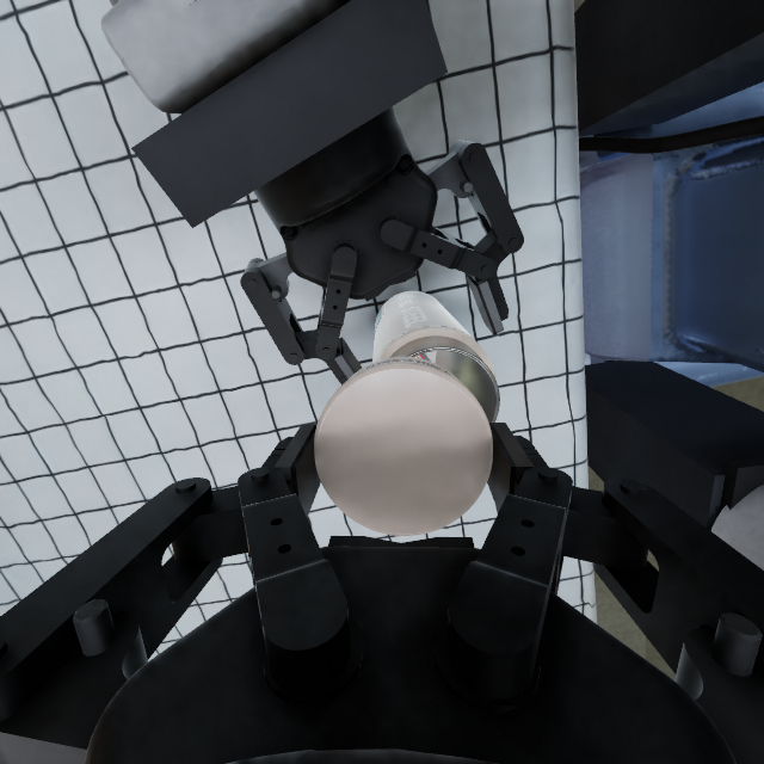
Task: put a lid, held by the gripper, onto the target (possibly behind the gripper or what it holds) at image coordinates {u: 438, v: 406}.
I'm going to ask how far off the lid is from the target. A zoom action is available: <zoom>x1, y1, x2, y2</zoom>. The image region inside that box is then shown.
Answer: <zoom>270, 270, 590, 590</zoom>
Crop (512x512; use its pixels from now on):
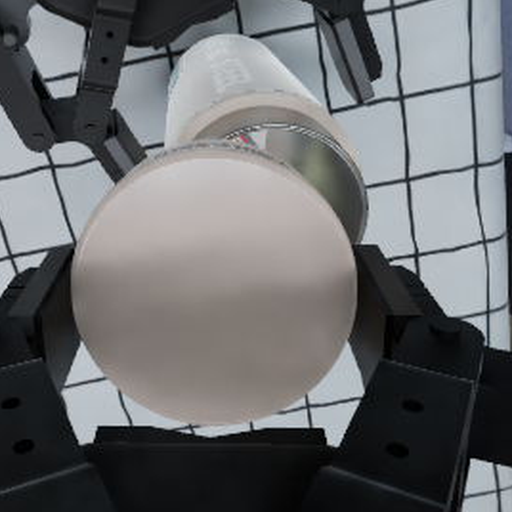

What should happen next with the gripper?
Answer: Tilt the lid's tail end 12° to the far side, pivoting on its leading end. Shift the lid 17.5 mm right and 1.0 mm to the near side. Then guide it straight on.

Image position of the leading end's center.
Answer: (213, 260)

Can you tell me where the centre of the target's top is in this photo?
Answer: (270, 218)

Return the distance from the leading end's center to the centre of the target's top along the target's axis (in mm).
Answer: 15.7 mm

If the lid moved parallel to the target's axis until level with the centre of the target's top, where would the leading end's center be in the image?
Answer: (210, 234)

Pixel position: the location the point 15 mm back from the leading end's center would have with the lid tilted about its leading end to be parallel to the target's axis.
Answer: (216, 289)
